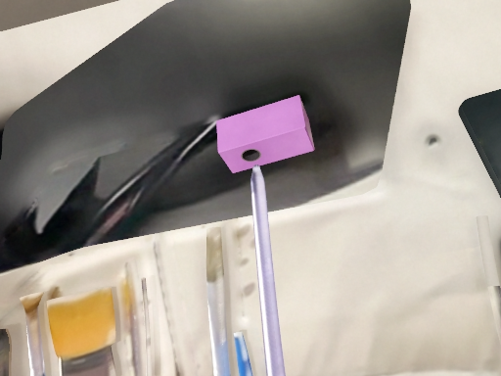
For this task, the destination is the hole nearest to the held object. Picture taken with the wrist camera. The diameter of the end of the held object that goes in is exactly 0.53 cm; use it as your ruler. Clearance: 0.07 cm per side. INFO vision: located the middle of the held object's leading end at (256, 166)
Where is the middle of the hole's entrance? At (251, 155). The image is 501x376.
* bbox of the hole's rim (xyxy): [242, 149, 259, 160]
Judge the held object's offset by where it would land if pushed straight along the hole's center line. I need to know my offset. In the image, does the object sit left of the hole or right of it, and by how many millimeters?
Right of it, 1.5 mm
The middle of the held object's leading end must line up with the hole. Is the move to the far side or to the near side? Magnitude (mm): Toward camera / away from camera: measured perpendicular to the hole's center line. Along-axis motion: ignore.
near side, 2.0 mm
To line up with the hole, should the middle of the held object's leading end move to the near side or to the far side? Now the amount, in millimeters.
near side, 2.0 mm
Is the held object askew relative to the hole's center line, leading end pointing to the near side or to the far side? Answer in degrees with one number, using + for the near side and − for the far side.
0.7
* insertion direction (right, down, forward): [-0.08, -0.82, 0.56]
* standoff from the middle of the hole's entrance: 3.9 mm
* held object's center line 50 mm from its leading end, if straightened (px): (269, 293)
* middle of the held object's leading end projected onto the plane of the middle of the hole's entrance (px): (255, 158)
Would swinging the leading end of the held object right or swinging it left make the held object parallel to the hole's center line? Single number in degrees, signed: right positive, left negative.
-0.7
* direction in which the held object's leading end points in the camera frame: [-0.07, -0.83, 0.55]
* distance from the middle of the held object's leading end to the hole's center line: 2.5 mm
